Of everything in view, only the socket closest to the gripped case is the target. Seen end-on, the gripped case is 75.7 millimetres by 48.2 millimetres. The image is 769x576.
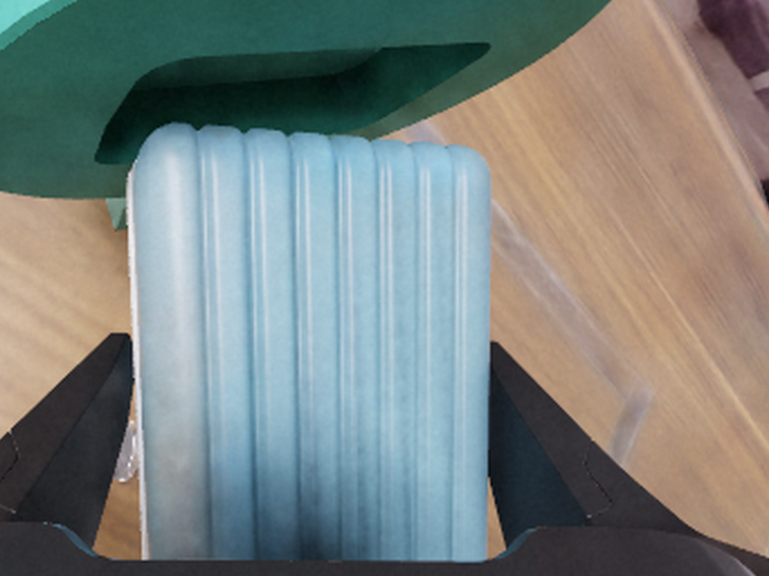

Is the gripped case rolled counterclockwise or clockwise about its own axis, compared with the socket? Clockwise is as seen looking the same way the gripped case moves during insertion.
counterclockwise
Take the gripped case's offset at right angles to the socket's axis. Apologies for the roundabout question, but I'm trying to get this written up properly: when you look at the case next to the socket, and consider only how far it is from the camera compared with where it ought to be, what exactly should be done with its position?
Move it closer to the camera
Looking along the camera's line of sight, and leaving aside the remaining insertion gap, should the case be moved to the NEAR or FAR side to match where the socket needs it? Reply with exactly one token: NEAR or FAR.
NEAR
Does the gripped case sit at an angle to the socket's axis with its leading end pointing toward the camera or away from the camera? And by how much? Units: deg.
2 degrees away
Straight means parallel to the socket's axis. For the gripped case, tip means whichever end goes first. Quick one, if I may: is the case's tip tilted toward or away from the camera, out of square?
Away
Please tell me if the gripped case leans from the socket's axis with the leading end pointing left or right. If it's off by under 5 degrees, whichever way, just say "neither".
right
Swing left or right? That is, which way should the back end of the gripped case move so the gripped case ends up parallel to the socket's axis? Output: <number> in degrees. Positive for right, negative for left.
15
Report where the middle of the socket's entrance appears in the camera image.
(292,106)
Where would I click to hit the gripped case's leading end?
(302,149)
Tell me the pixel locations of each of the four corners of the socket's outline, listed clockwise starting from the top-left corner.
(141,59), (511,40), (366,129), (83,169)
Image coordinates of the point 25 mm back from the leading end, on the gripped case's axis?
(303,262)
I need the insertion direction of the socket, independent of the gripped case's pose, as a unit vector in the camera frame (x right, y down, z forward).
[-0.27, -0.96, -0.12]
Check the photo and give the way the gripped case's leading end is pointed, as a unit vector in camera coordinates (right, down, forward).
[-0.01, -1.00, -0.09]
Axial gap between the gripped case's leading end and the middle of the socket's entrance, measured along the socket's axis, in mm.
9 mm
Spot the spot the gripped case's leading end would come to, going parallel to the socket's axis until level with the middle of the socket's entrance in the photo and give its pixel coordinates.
(291,111)
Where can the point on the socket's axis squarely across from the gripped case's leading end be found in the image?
(303,146)
